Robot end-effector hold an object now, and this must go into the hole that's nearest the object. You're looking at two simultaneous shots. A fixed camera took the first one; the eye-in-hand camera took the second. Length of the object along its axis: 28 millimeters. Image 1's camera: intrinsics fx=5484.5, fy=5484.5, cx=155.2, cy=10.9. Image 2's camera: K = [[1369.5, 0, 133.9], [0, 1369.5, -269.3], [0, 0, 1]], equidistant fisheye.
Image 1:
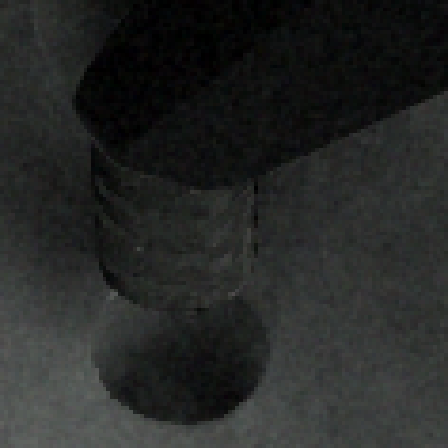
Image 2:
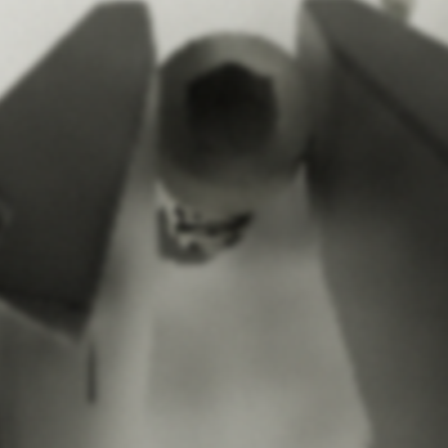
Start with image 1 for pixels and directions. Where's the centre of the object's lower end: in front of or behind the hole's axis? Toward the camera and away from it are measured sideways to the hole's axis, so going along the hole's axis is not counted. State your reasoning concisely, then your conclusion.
Image 1: leading end at (177, 252), hole at (179, 346)
Image 2: leading end at (207, 210), hole at (189, 220)
Let g be the gap along the axis, d the offset away from image 1's camera, and s the offset to the right in image 1
s ≈ -0.5 mm
In image 1 it looks 4.7 mm out along the axis: 0.52 g + 0.85 d = 4.7
In image 2 it looks 0.9 mm out along the axis: 0.23 g - 0.55 d - 0.81 s = 0.9
Solving: g = 6.2 mm, d = 1.7 mm
So: Behind
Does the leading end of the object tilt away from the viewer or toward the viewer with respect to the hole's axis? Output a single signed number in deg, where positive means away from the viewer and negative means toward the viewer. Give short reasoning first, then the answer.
Leading end at (177, 252)
10 mm back along its center line: (173, 139)
If it were straight, that would be at (186, 143)
The difference has a component of 3.2 px away from the viewer
At about 16.93 px/mm, that's 3.2 / 16.93 = 0.2 mm
Its top leans asin(0.2 / 10) = 1° that way, so its leading end points toward the viewer
So: -1
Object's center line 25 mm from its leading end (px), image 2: (229, 121)
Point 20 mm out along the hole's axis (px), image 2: (189, 166)
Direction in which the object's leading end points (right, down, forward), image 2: [-0.02, 0.59, 0.81]
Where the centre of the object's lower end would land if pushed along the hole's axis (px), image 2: (206, 225)
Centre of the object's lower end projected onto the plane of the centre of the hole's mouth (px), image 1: (172, 317)
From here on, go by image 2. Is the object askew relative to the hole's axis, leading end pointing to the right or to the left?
Left
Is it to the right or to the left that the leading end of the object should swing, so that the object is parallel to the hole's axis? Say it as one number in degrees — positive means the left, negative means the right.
-3
